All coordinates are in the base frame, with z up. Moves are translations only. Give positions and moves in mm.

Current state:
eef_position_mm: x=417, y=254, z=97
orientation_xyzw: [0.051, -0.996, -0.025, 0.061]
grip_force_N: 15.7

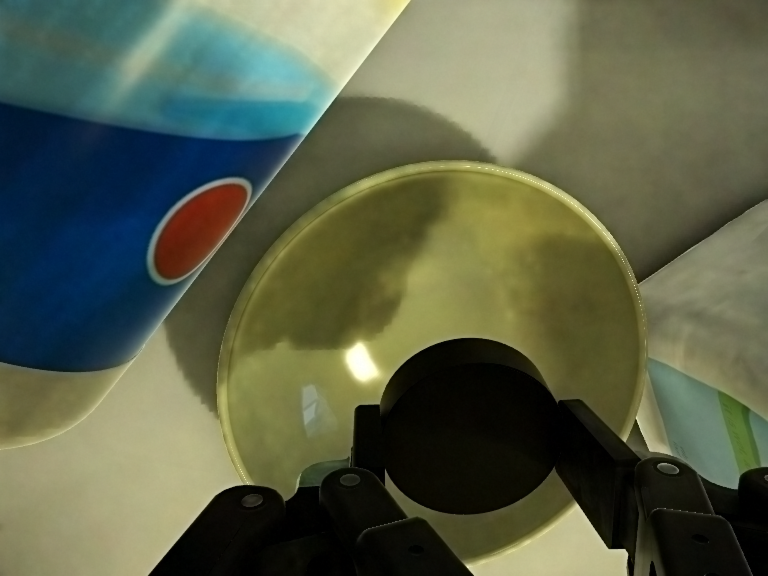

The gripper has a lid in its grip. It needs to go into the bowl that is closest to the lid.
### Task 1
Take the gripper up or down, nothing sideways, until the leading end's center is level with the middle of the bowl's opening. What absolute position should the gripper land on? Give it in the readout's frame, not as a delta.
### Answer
x=417, y=254, z=77
